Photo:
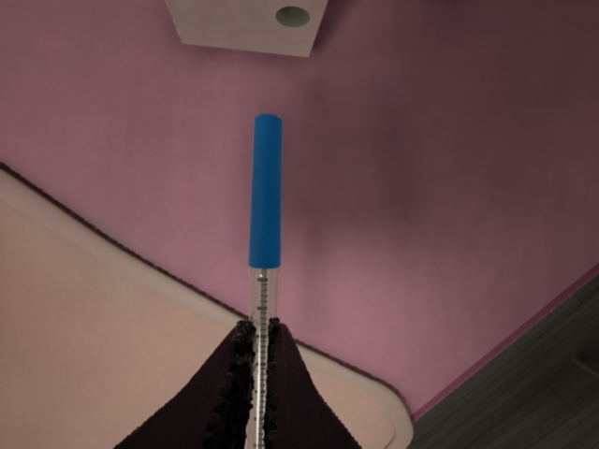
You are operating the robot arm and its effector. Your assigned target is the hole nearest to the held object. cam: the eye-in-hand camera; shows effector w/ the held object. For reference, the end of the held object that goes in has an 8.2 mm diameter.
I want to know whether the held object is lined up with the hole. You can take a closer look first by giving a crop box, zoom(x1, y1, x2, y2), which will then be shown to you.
zoom(100, 0, 390, 290)
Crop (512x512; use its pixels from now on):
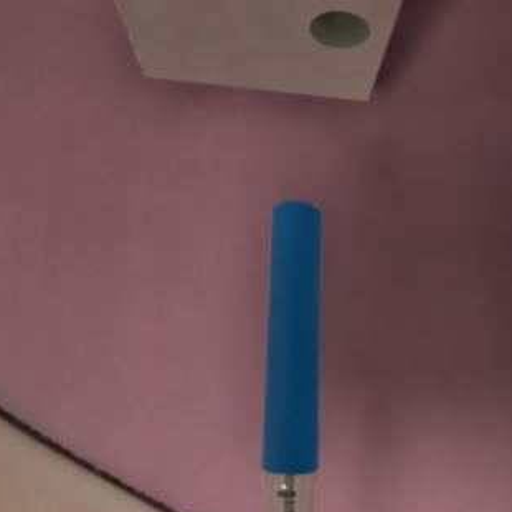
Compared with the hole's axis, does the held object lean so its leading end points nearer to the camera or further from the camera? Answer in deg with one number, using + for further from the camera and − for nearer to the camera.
-4
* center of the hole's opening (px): (339,30)
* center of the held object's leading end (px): (296,206)
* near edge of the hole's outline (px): (341,11)
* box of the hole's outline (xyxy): [309, 11, 370, 48]
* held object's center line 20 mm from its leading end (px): (293,336)
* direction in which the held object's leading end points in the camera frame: [0.03, -1.00, -0.07]
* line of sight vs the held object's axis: 77°
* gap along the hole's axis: 27.6 mm
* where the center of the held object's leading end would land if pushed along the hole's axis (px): (303,25)
